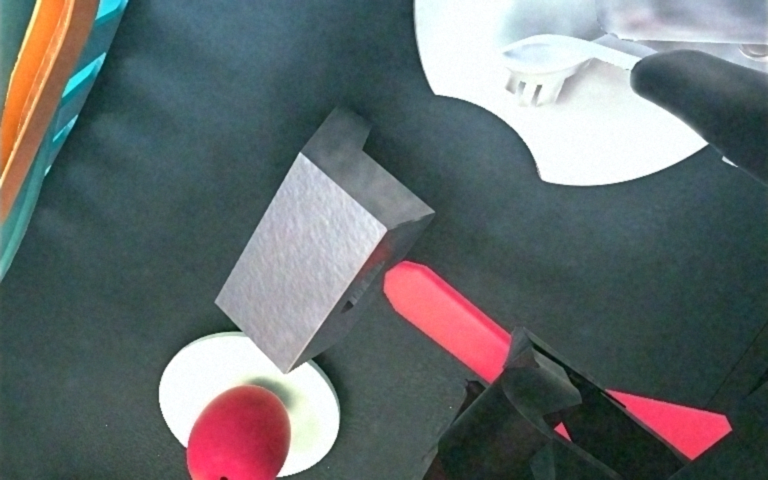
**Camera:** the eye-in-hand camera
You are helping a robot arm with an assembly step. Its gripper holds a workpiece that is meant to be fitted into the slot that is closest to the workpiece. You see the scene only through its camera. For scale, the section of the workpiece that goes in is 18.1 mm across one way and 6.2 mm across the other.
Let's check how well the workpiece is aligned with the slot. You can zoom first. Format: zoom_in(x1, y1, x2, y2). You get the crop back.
zoom_in(340, 160, 600, 420)
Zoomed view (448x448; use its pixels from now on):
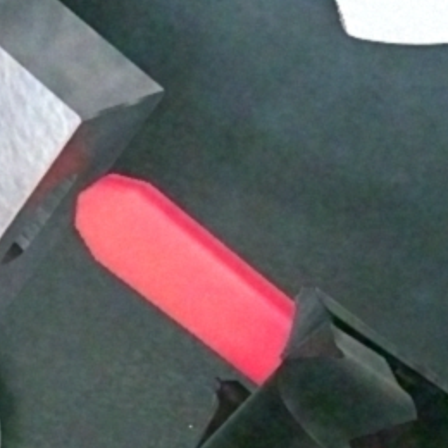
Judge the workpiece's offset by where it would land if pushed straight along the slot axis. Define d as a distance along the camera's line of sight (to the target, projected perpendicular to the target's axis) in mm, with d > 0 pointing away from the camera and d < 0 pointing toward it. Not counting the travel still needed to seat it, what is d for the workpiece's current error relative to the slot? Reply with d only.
2.5
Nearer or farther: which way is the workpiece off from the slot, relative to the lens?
Farther
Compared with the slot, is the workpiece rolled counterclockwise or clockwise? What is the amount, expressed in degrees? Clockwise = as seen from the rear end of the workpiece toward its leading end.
0°
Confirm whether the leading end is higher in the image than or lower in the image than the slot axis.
higher
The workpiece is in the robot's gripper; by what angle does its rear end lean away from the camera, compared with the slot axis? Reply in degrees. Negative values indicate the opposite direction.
-3
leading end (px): (87, 190)
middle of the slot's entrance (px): (38, 220)
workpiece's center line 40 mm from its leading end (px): (251, 331)
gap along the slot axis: 2.6 mm
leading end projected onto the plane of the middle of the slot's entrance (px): (78, 181)
